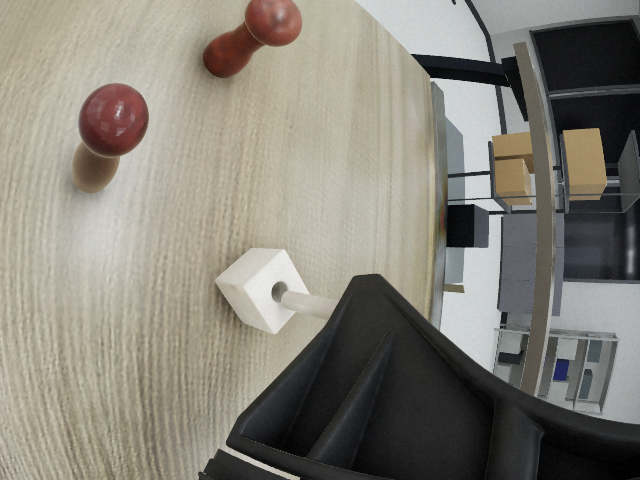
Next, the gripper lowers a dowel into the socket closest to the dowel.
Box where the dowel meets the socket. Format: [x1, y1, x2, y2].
[250, 250, 350, 350]
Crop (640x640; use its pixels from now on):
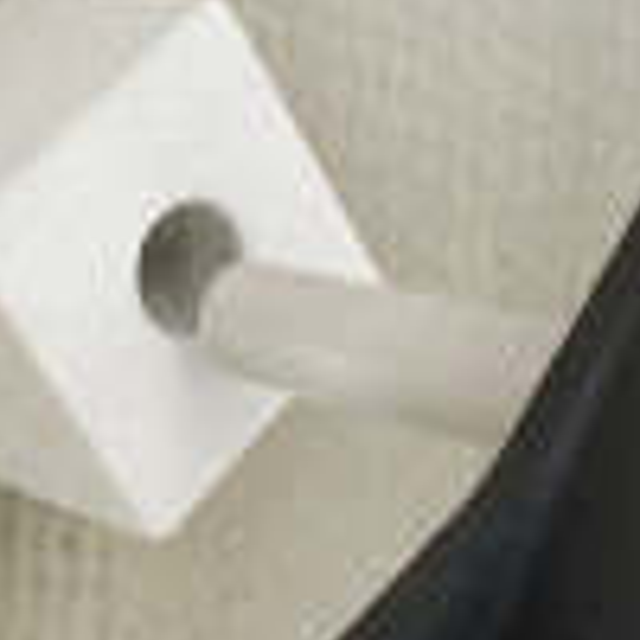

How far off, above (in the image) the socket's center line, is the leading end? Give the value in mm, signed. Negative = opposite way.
-3

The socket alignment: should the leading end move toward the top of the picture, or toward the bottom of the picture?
up

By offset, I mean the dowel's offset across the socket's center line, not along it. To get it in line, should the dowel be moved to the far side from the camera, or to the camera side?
To the camera side, 3 mm.

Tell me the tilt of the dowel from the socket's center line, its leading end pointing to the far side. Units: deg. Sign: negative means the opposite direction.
0
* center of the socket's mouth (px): (196, 270)
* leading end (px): (243, 318)
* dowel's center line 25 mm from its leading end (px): (493, 378)
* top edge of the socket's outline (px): (210, 201)
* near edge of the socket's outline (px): (141, 258)
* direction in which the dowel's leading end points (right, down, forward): [-0.71, -0.02, 0.70]
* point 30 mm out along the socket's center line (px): (501, 330)
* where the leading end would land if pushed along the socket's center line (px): (223, 314)
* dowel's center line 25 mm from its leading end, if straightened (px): (496, 372)
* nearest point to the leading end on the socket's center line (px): (215, 274)
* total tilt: 1°
